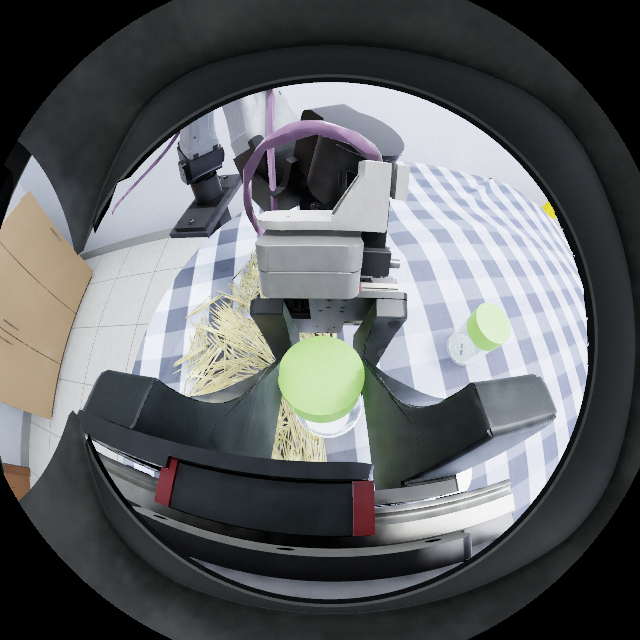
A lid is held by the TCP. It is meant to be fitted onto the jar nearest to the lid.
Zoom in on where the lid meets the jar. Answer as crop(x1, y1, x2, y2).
crop(250, 290, 400, 440)
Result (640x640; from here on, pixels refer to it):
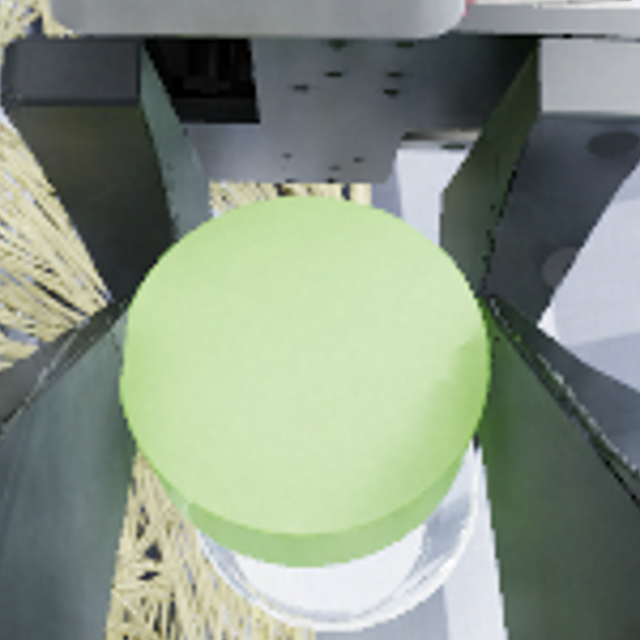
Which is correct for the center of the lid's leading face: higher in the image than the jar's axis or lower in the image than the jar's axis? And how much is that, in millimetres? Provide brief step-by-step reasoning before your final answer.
Leading end at [307, 408], jar at [334, 474]
Gap along the axis ≈ 9.8 mm
Pushed straight on, it lands at [306, 421]
Its miss has a component of 53.4 px up in the image
Scale that way ≈ 6.11 px/mm
Offset = 53.4 / 6.11 = 8.7 mm
Final answer: 8.7 mm higher
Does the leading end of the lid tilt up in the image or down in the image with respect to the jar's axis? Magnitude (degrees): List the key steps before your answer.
Leading end at [307, 408]
20 mm back along its center line: [303, 357]
If it were straight, that would be at [309, 376]
The difference has a component of 19.1 px up in the image
At about 7.21 px/mm, that's 19.1 / 7.21 = 2.6 mm
Its rear end leans asin(2.6 / 20) = 7° that way, so its leading end points down in the image
Final answer: 7 deg down
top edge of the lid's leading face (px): [307, 264]
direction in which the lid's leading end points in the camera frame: [0.04, 0.58, 0.81]
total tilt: 8 deg
